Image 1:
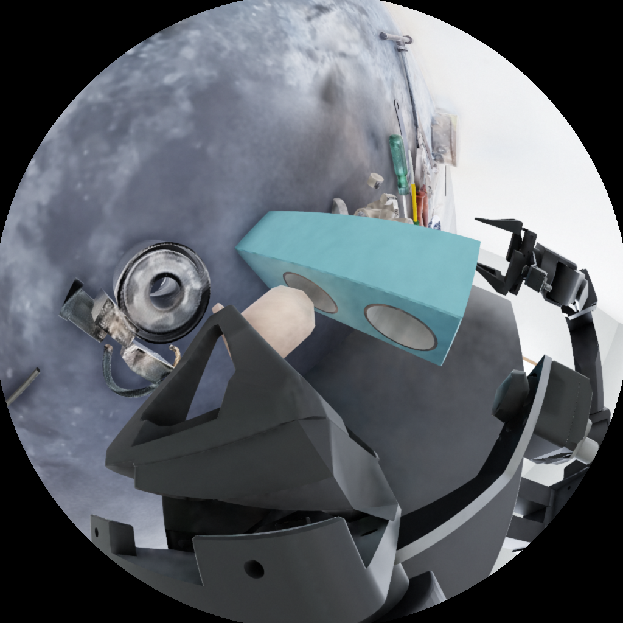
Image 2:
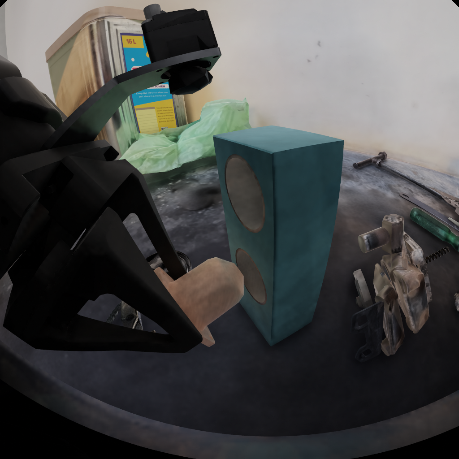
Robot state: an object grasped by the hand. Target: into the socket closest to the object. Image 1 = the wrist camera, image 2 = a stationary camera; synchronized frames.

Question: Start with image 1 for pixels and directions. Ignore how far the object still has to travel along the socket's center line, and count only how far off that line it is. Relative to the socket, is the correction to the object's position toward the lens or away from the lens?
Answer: Away from the lens

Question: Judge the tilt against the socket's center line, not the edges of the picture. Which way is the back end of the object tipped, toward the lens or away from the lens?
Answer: Away from the lens

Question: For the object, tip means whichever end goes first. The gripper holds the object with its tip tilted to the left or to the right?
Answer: The tip is tilted to the right.

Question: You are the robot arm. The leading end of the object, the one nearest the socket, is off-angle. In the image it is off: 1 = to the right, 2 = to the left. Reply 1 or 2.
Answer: 1
